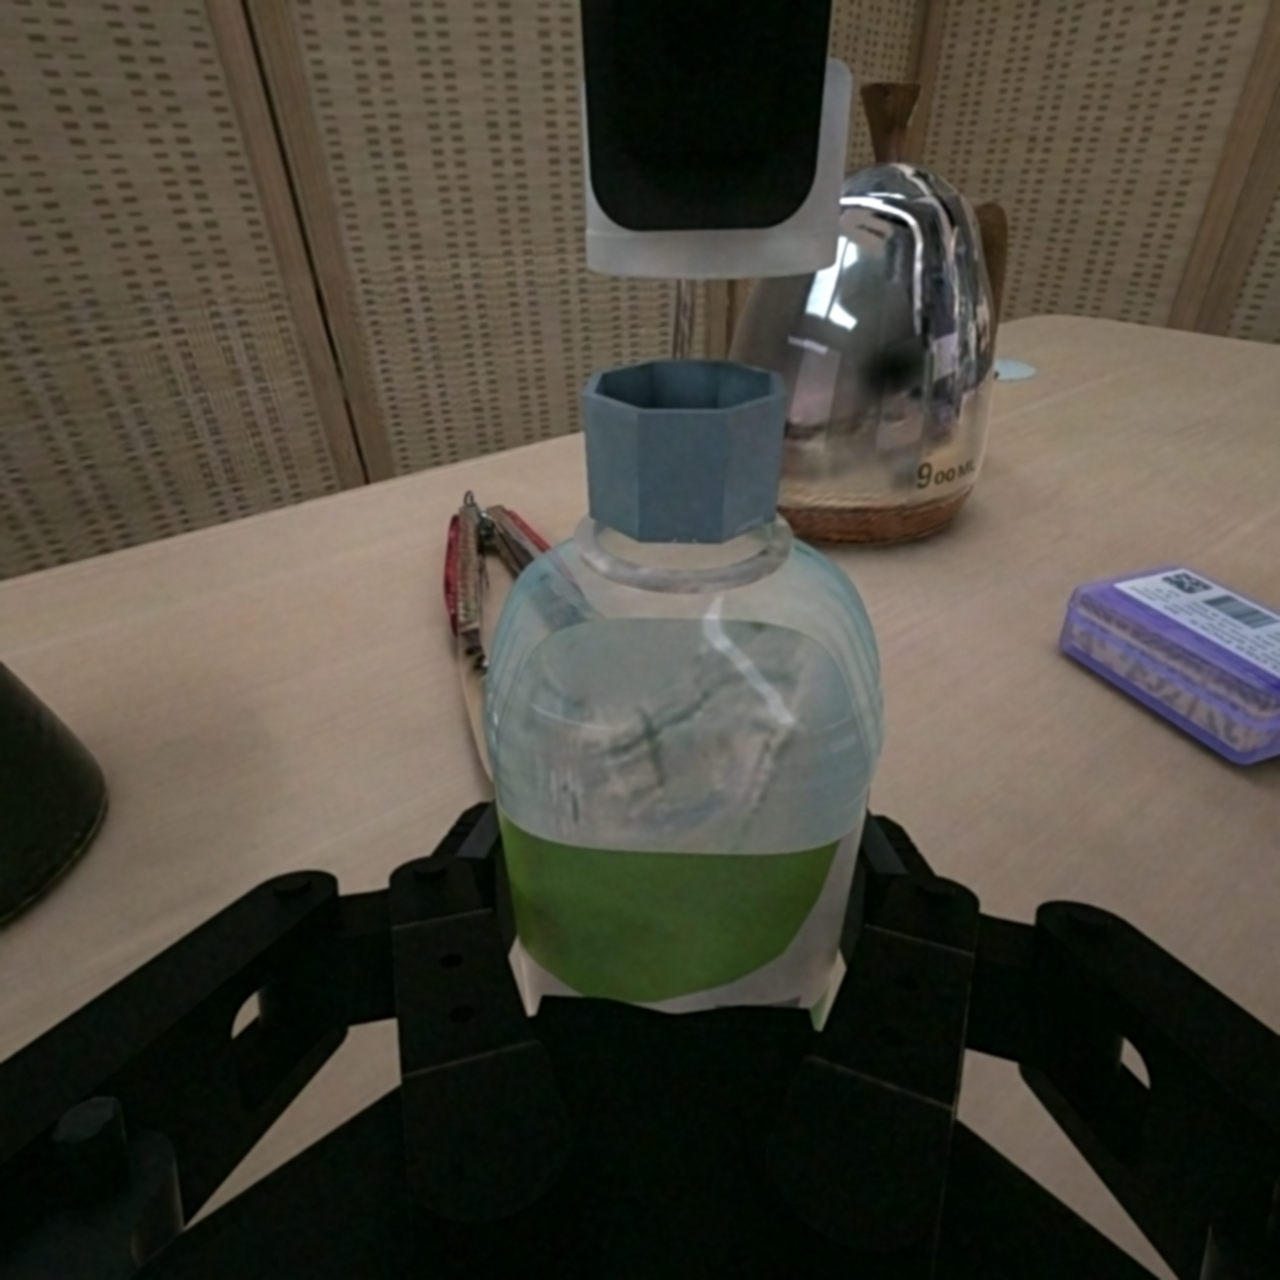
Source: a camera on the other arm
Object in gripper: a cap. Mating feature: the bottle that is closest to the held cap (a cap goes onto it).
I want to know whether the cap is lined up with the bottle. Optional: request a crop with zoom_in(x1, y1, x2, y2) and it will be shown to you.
zoom_in(520, 100, 980, 560)
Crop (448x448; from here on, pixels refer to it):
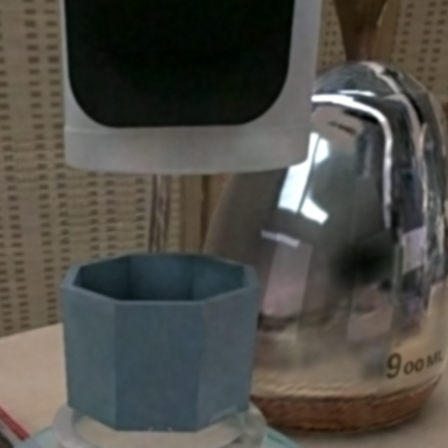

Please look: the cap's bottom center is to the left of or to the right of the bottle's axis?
right

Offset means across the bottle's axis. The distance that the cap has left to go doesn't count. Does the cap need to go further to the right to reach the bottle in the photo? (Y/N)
N

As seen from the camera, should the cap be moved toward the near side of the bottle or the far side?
near

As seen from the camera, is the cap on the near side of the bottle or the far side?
far

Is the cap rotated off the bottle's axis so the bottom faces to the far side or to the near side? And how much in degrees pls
2° to the near side

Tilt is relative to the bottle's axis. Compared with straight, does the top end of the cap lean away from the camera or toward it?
away
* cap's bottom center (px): (185, 160)
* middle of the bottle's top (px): (160, 275)
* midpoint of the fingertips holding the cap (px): (186, 52)
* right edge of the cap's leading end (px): (307, 158)
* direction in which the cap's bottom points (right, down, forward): [0.02, 0.84, 0.55]
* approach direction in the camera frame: [0.02, 0.82, 0.57]
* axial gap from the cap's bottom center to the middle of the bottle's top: 12.6 mm
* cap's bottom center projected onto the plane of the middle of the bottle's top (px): (182, 258)
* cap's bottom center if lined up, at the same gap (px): (162, 170)
